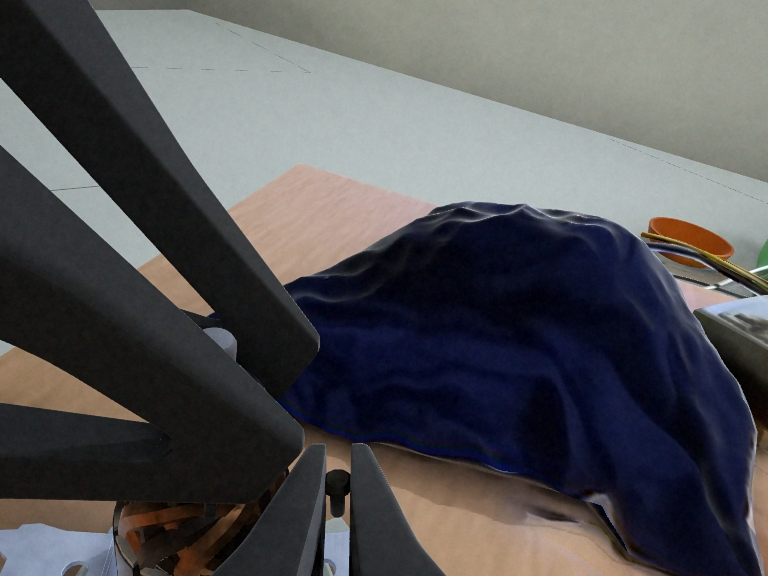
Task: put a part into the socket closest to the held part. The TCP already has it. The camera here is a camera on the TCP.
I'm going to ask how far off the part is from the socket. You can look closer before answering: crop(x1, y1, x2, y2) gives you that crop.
crop(240, 406, 410, 576)
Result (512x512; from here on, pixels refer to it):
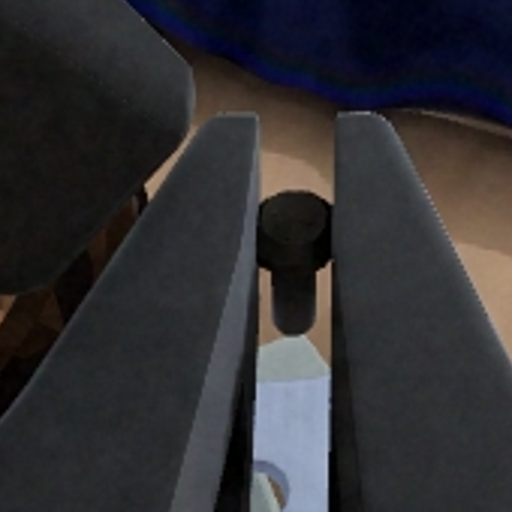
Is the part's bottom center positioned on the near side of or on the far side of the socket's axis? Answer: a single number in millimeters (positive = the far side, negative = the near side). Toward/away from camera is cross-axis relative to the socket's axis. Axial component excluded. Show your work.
Bottom at [294, 321], socket at [255, 490]
Gap along the axis ≈ 14.5 mm
Pushed straight in, it lands at [263, 456]
Its miss has a component of 34.4 px to the far side
Scale that way ≈ 14.31 px/mm
Offset = 34.4 / 14.31 = 2.4 mm
Answer: +2.4
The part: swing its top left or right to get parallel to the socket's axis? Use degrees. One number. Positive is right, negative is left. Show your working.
Bottom at [294, 321]
10 mm back along its center line: [293, 216]
If it were straight, that would be at [318, 217]
The difference has a component of 23.9 px left
At about 16.82 px/mm, that's 23.9 / 16.82 = 1.4 mm
Its top leans asin(1.4 / 10) = 8° that way, so its bottom points right
Answer: +8
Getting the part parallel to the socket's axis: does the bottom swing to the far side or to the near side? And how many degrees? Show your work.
Bottom at [294, 321]
10 mm back along its center line: [293, 216]
If it were straight, that would be at [318, 217]
The difference has a component of 3.7 px to the near side
At about 13.78 px/mm, that's 3.7 / 13.78 = 0.3 mm
Its top leans asin(0.3 / 10) = 2° that way, so its bottom points to the far side
Answer: 2 degrees to the near side
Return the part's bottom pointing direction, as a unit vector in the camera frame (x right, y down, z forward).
[-0.04, 0.84, 0.54]
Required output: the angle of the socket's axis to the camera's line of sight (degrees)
31
